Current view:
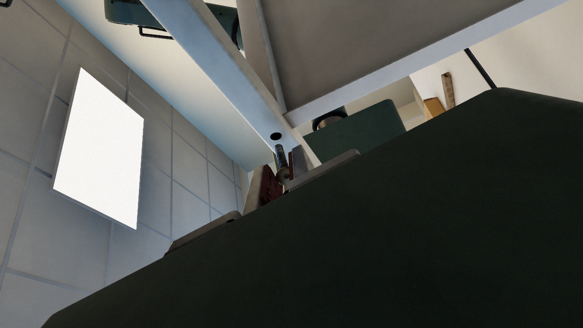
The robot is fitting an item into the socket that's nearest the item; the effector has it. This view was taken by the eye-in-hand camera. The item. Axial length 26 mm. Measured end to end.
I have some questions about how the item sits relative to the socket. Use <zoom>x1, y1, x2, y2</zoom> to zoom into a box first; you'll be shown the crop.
<zoom>230, 120, 340, 230</zoom>
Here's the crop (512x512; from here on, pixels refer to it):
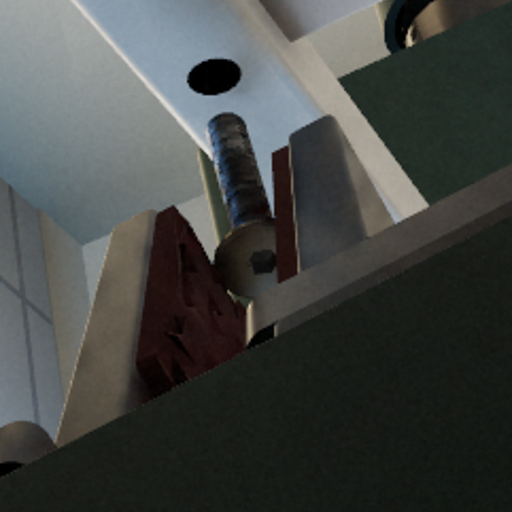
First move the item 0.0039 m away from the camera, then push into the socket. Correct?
No. That move goes the wrong way. Swing the item's tail end 2 deg left and 15 deg away from the camera, pivoting on its leading end. Move the item 0.0039 m towards the camera. Then push it straight in.
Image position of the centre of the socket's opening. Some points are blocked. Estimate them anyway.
[214, 76]
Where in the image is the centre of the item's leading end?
[224, 126]
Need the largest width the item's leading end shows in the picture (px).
41 px
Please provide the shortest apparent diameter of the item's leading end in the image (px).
33 px
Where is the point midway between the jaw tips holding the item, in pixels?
[261, 241]
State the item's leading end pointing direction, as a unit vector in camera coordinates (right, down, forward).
[-0.18, -0.59, 0.79]
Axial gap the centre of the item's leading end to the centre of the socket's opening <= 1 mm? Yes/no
No
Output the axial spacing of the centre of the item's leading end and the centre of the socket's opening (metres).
0.0045 m
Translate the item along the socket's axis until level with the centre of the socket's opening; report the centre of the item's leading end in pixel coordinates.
[219, 97]
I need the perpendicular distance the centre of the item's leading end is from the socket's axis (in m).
0.0039 m
